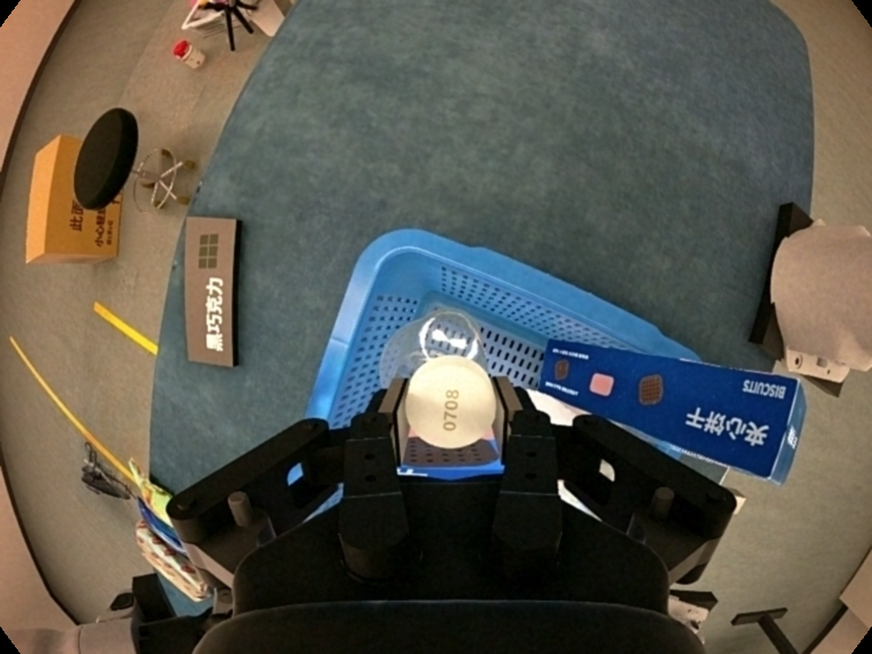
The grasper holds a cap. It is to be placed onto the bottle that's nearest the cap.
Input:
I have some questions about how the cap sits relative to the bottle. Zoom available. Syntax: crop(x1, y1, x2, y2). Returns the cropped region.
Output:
crop(350, 300, 550, 500)
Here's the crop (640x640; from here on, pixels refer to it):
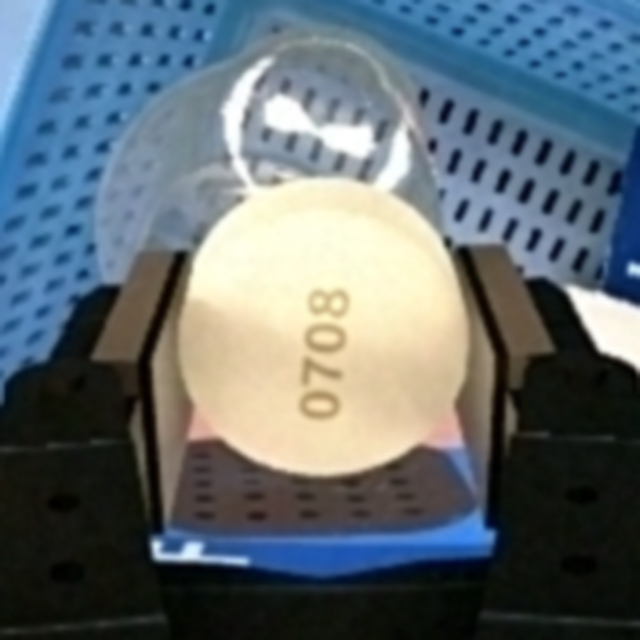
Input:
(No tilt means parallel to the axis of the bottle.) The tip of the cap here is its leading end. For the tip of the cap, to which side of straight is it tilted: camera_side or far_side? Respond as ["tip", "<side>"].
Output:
["tip", "camera_side"]
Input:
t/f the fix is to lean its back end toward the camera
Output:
true
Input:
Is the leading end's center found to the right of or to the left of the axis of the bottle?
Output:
Right
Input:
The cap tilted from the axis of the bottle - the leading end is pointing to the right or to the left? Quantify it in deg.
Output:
7° left
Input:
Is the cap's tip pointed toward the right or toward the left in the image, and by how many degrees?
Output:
Toward the left, 7°
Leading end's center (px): [323, 301]
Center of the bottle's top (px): [240, 288]
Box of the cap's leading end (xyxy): [190, 174, 456, 417]
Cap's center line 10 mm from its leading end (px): [323, 332]
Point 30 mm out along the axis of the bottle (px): [205, 356]
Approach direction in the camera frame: [0.11, -0.10, 0.99]
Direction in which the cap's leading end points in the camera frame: [0.03, -0.23, 0.97]
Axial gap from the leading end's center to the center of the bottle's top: 5.2 mm
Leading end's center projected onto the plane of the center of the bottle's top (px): [325, 291]
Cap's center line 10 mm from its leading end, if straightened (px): [317, 323]
